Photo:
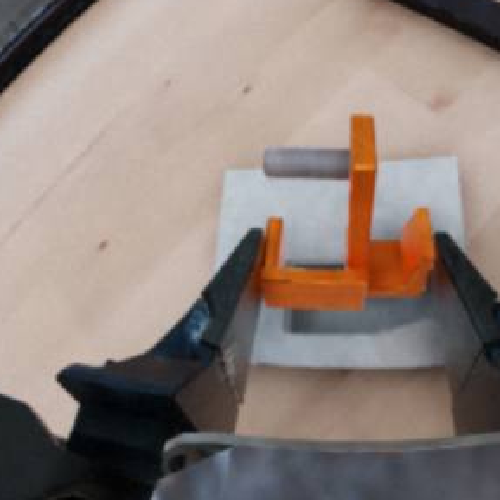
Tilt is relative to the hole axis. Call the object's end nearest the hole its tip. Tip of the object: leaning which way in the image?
Left
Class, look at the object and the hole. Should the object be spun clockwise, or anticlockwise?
clockwise
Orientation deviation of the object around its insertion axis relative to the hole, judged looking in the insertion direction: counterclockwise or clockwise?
counterclockwise
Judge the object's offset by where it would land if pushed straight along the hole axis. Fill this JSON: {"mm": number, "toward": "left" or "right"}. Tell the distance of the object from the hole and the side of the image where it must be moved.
{"mm": 2.8, "toward": "right"}
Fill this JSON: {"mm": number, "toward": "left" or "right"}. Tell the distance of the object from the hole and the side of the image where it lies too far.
{"mm": 2.8, "toward": "left"}
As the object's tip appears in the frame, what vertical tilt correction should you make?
Tip tilted up
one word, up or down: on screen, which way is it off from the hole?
up
